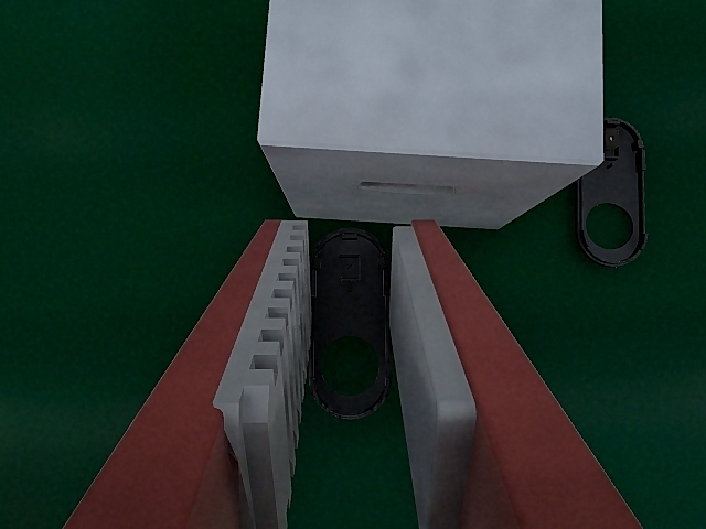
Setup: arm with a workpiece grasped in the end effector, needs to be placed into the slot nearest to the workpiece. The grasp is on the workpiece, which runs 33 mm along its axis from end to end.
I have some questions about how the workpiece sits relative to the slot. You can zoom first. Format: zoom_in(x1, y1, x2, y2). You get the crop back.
zoom_in(180, 139, 570, 529)
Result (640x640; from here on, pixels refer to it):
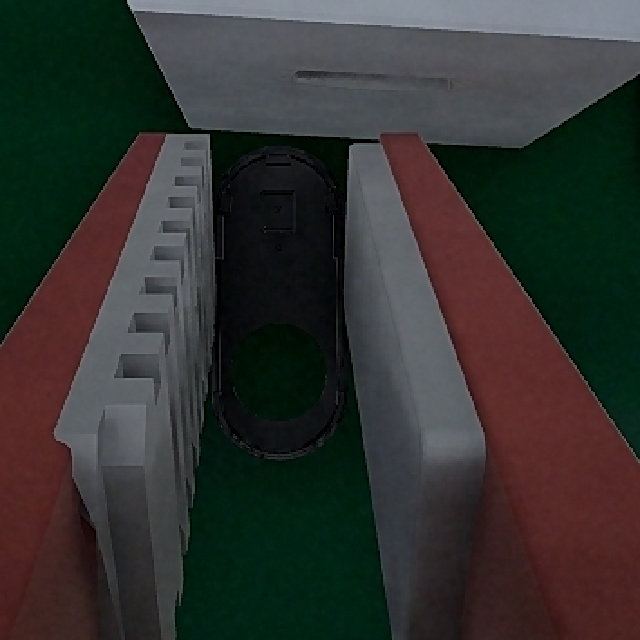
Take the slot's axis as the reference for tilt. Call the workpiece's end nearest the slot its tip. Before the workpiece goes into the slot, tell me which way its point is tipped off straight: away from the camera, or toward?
Toward
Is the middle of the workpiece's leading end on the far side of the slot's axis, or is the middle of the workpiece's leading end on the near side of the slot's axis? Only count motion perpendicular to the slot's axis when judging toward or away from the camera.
Far side
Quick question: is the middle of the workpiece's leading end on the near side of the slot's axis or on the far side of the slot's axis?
Far side
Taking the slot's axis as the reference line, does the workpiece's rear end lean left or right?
Right
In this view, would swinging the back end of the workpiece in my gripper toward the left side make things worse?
No
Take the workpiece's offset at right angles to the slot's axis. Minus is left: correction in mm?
9 mm
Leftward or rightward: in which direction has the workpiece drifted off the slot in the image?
Leftward
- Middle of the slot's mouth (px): [372, 82]
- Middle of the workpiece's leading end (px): [278, 145]
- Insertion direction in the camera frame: [0.06, -0.99, 0.13]
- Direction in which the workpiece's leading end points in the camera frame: [0.00, -0.99, 0.10]
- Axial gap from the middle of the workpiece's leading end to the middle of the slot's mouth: 5 mm
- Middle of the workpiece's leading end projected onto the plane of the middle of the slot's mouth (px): [281, 97]
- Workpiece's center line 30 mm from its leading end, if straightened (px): [260, 434]
